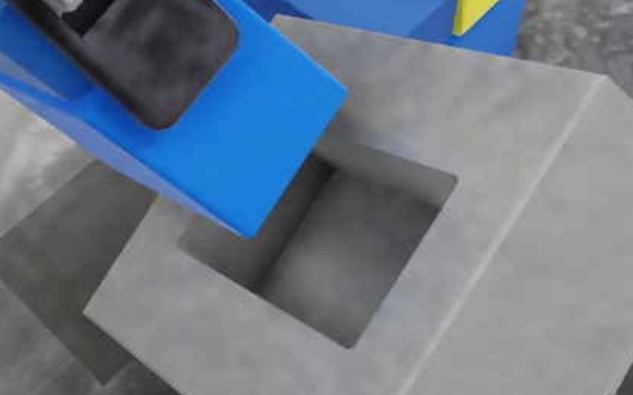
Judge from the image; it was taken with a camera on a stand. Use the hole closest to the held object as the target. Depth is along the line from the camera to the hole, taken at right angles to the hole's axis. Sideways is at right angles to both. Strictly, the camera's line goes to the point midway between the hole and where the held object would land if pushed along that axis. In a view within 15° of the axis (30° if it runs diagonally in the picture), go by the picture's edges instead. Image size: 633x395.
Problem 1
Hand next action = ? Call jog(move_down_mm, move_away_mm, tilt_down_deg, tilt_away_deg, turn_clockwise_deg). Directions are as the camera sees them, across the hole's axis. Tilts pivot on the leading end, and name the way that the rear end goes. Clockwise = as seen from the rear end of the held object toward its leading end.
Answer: jog(3.3, -26.8, 1, -1, 0)
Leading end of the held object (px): (218, 133)
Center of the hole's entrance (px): (300, 215)
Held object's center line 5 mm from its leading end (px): (200, 119)
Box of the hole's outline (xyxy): [174, 111, 462, 351]
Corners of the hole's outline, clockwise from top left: (261, 111), (462, 177), (351, 351), (174, 246)
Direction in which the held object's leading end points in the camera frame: [0.73, 0.52, 0.44]
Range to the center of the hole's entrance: 23.1 cm
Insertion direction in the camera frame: [0.73, 0.51, 0.45]
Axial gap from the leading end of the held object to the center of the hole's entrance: 8.7 mm
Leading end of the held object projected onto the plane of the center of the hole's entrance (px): (249, 156)
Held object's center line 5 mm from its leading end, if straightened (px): (200, 119)
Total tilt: 1 deg
